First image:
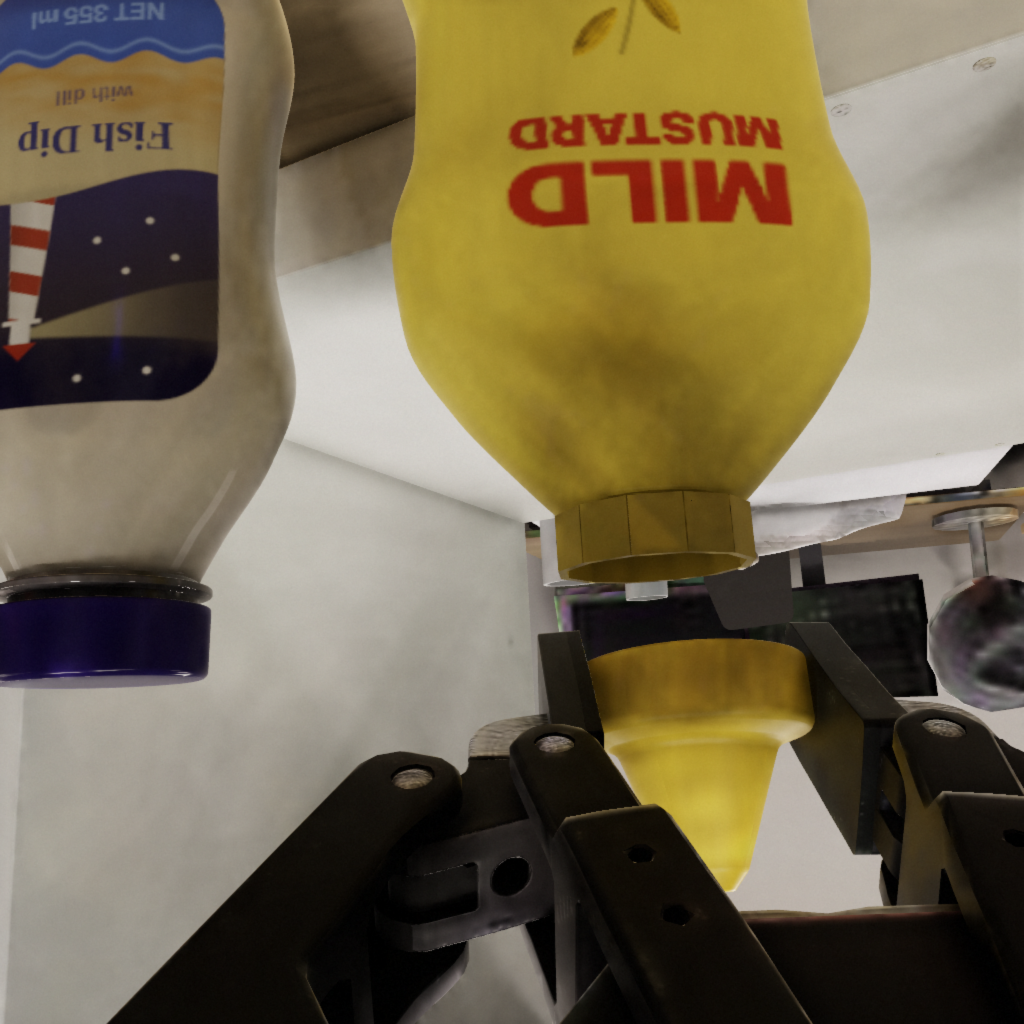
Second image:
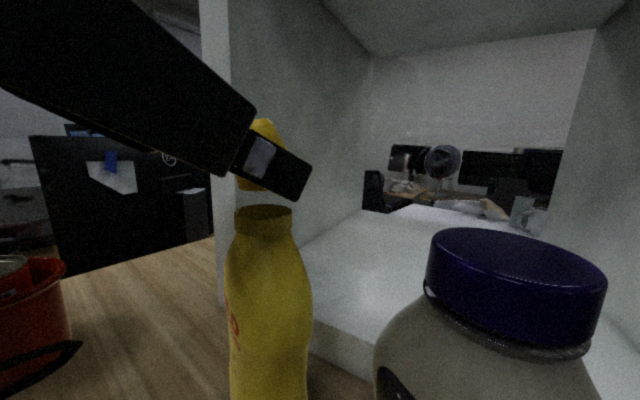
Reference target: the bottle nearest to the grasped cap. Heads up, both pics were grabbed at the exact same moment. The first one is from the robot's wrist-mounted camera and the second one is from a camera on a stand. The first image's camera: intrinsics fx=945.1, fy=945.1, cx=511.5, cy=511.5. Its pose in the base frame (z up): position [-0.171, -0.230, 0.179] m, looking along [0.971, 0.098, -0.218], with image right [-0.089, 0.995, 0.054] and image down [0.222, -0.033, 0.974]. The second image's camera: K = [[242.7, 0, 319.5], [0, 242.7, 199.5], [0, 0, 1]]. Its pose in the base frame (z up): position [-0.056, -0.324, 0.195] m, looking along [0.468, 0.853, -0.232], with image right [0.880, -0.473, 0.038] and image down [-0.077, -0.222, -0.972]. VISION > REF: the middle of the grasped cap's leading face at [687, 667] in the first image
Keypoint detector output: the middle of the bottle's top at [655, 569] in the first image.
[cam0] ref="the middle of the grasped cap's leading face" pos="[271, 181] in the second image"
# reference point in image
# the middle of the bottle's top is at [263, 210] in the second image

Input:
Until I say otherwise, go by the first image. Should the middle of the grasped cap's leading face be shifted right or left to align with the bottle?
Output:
Left
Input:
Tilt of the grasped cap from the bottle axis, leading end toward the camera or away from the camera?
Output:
Away
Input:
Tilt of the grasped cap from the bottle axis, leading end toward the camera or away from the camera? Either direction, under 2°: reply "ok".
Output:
Away
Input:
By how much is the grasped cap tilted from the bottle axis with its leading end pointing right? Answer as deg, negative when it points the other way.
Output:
-1
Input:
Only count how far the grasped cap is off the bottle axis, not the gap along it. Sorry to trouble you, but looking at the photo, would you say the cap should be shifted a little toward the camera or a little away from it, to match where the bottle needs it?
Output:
toward
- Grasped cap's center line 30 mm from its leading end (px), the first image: [708, 856]
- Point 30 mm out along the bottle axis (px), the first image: [671, 756]
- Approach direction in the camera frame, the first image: [-0.05, -0.97, 0.22]
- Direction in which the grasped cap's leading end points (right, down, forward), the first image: [-0.03, -0.92, 0.39]
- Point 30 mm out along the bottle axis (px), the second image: [263, 157]
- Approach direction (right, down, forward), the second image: [-0.04, 0.97, 0.23]
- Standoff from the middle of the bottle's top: 16.0 mm
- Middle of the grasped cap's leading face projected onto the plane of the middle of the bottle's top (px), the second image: [272, 207]
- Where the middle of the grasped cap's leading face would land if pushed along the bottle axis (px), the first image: [679, 574]
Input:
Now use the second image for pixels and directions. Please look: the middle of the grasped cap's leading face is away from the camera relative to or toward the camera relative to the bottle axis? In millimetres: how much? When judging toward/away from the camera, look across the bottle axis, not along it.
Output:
Away, 7.4 mm
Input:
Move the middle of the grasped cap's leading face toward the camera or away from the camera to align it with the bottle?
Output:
Toward
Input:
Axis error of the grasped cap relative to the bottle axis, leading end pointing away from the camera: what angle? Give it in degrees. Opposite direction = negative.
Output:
5
